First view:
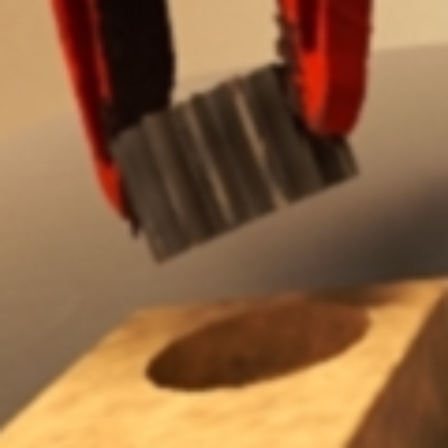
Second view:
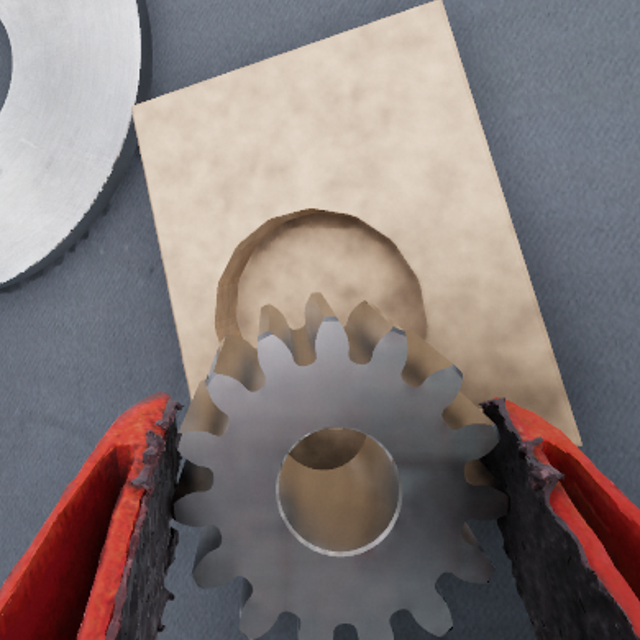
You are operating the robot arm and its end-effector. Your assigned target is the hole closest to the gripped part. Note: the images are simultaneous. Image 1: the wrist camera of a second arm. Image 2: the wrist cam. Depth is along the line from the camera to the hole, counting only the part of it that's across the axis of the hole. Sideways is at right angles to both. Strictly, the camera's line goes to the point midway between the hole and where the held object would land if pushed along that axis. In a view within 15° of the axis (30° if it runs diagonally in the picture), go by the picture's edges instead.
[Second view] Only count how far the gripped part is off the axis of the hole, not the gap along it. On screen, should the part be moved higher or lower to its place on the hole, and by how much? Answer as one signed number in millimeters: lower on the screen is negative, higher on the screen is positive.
+14.5 mm

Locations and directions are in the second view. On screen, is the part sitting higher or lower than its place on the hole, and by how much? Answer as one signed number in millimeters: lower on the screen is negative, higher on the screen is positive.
-14.5 mm

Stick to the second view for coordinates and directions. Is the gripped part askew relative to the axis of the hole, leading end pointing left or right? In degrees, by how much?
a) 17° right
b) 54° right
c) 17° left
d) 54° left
c
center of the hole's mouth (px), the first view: [257, 343]
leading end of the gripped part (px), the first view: [257, 218]
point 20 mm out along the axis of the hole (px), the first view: [238, 241]
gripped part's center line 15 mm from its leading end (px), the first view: [230, 147]
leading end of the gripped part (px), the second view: [321, 422]
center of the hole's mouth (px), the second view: [314, 316]
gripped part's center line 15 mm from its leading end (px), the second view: [330, 458]
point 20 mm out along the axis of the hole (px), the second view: [289, 330]
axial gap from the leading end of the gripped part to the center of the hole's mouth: 20.2 mm
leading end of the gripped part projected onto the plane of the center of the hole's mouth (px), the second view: [343, 393]
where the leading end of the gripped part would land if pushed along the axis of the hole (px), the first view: [275, 316]

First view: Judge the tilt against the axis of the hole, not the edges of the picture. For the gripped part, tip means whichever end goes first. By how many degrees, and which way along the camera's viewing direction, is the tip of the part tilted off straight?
12° toward the camera

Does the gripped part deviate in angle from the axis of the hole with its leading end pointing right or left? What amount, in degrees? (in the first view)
right, 12°

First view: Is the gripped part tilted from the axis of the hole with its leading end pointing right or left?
right

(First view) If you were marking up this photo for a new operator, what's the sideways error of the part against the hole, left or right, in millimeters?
Right, 4.3 mm

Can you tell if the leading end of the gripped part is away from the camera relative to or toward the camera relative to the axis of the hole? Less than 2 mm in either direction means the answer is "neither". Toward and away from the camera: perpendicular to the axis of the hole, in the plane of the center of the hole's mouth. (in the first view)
away
